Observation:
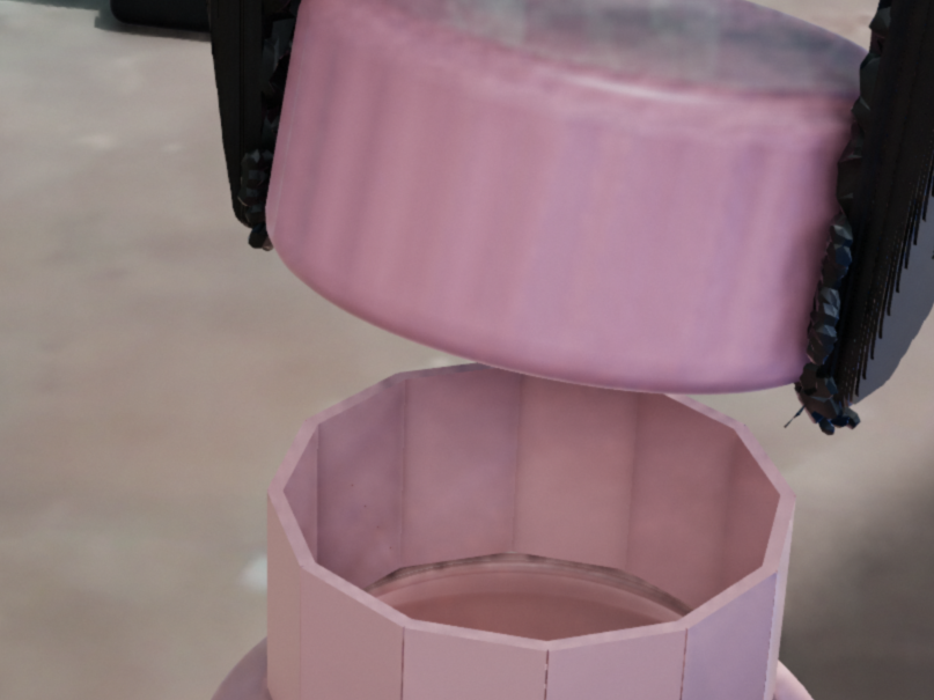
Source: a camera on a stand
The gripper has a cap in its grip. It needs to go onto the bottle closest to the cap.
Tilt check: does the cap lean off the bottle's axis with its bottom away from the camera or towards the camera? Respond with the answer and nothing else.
towards
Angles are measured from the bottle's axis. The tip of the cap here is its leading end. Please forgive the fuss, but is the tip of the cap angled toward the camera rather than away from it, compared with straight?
Yes
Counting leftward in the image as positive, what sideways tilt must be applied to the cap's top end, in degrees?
8°
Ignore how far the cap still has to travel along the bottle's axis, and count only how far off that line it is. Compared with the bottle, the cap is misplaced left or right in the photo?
Right
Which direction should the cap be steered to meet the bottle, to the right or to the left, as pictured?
It should be steered to the left.
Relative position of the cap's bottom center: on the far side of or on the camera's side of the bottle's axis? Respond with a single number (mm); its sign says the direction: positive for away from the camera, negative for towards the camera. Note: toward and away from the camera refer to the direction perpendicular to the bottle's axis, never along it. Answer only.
+7
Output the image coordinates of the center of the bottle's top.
[533, 492]
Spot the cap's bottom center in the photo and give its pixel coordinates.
[557, 295]
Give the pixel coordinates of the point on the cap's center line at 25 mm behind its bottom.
[612, 24]
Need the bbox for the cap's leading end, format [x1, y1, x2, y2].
[268, 203, 842, 403]
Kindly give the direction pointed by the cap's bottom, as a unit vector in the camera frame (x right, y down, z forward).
[-0.19, 0.93, 0.31]
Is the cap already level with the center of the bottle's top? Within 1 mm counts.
no
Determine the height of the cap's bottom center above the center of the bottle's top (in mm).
17 mm
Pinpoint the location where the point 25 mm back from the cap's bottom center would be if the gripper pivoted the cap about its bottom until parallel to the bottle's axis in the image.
[572, 40]
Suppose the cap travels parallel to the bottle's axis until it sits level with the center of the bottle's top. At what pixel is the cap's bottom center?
[548, 454]
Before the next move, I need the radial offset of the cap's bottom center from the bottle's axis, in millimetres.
7 mm
